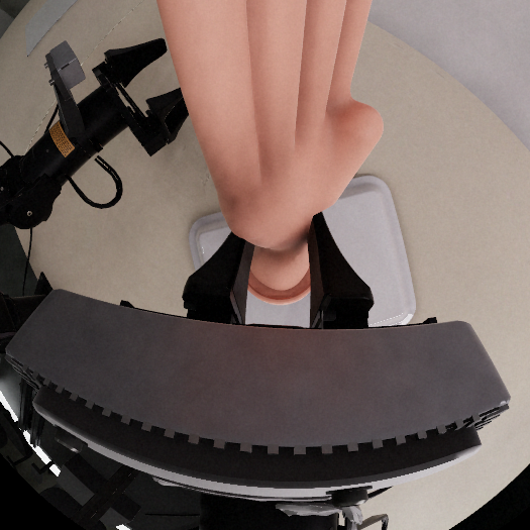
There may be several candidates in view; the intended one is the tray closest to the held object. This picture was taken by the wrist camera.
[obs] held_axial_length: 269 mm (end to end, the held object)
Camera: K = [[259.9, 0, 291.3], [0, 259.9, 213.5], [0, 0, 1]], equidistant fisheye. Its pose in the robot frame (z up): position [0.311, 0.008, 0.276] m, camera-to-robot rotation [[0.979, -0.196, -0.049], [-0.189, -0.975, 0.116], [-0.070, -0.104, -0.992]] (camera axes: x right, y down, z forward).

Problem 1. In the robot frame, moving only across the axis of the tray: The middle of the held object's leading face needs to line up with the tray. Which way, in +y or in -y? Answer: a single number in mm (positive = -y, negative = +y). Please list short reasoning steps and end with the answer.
Move right ≈ 18.9 mm, along [0.98, -0.19, 0.00]
Move down in the image ≈ 16.2 mm, along [-0.19, -0.98, 0.00]
y: 18.9 × -0.19 + 16.2 × -0.98 = -19.5 mm
=> +19.5

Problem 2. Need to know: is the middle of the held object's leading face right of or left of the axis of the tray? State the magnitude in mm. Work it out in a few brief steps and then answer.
Leading end at (280,266), tray at (300,277)
Gap along the axis ≈ 36.7 mm
Pushed straight on, it lands at (283,263)
Its miss has a component of 17.1 px left
Scale that way ≈ 0.9 px/mm
Offset = 17.1 / 0.9 = 19.0 mm
=> Left, 19.0 mm

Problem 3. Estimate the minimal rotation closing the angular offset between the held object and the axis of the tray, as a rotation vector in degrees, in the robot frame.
[17, -9, 0]

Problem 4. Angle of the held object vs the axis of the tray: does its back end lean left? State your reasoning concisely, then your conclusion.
Leading end at (280,266)
50 mm back along its center line: (279,252)
If it were straight, that would be at (272,272)
The difference has a component of 5.9 px right
At about 1.27 px/mm, that's 5.9 / 1.27 = 4.6 mm
Its back end leans asin(4.6 / 50) = 5° that way, so its leading end points left
=> No

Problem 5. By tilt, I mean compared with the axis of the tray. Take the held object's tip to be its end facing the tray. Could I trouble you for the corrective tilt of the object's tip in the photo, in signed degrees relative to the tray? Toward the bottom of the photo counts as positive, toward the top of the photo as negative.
-18°

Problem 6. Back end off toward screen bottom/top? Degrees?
Toward screen top, 18°

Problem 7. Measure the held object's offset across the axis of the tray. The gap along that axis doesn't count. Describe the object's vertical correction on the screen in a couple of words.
Move it down

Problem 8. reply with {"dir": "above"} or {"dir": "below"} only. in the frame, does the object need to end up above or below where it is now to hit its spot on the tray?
{"dir": "below"}

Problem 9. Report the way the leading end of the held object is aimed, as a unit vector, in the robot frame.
[-0.15, -0.29, -0.94]

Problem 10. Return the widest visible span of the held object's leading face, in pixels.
78 px

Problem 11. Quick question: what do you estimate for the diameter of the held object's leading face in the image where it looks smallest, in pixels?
75 px

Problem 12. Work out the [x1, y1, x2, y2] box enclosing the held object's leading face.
[241, 229, 319, 305]

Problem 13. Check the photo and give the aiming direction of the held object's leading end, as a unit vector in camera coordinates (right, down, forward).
[-0.03, 0.41, 0.91]

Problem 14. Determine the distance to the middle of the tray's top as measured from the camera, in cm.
28.9 cm

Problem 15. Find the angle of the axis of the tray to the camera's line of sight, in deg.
8°

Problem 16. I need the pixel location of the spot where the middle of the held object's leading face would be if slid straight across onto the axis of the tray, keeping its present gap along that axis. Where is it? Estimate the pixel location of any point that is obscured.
(299,283)
